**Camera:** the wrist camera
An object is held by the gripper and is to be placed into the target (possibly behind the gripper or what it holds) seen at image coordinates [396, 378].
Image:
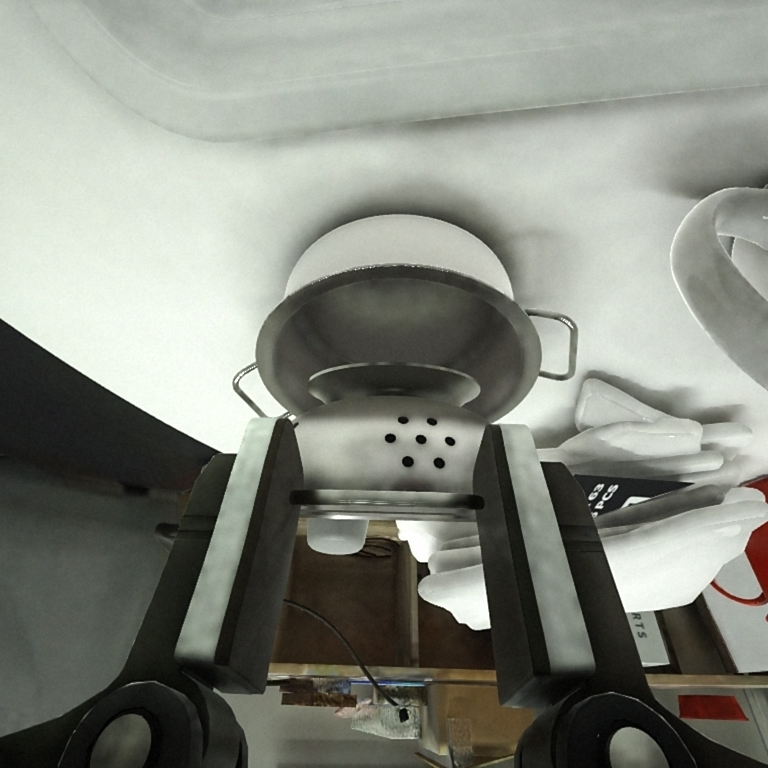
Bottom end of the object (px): [393, 390]
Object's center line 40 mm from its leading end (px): [390, 516]
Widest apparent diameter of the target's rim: 254 px
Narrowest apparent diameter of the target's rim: 160 px
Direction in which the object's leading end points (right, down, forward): [0.02, -0.96, 0.28]
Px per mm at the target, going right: 2.8
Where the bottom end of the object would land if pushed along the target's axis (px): [393, 363]
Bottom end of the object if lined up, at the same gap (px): [396, 403]
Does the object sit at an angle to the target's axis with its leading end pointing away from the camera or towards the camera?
Towards
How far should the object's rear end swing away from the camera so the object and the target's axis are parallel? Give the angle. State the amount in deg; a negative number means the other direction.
-20.2
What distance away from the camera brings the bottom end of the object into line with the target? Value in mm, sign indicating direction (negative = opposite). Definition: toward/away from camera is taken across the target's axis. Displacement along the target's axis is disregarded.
8.2
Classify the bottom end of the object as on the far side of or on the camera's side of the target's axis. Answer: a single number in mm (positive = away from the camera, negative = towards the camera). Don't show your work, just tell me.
-8.2
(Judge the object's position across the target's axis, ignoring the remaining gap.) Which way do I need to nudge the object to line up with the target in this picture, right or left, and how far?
Right, 1.2 mm
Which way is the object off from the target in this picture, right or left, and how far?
Left, 1.2 mm
